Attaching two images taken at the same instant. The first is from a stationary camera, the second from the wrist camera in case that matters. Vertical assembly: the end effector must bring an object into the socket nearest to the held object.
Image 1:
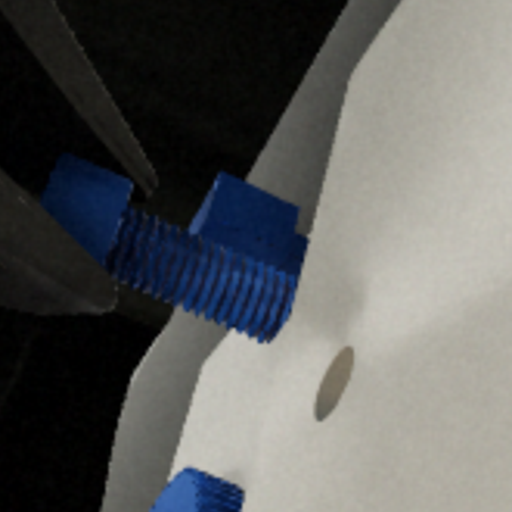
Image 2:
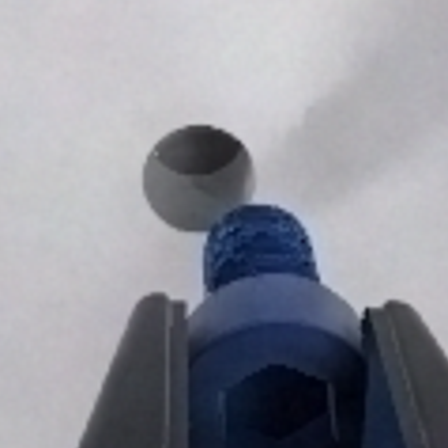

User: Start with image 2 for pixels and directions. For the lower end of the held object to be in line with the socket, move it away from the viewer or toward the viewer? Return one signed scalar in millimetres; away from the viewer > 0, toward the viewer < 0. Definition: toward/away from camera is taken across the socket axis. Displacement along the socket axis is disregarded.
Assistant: -3.1
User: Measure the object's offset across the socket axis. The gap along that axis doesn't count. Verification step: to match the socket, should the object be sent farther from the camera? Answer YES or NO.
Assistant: NO
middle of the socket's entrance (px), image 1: [332, 383]
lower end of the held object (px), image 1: [280, 311]
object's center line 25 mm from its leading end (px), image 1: [67, 222]
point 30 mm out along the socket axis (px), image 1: [87, 276]
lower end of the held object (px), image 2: [257, 253]
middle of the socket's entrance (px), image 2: [199, 179]
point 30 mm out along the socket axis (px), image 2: [210, 337]
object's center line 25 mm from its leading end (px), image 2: [273, 398]
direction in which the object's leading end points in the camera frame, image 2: [0.02, -0.40, 0.92]
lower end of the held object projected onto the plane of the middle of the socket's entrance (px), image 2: [251, 211]
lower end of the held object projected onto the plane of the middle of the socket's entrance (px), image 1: [351, 343]
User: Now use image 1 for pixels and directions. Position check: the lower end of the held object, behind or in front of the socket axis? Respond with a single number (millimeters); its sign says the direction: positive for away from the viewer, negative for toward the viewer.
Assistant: -0.3
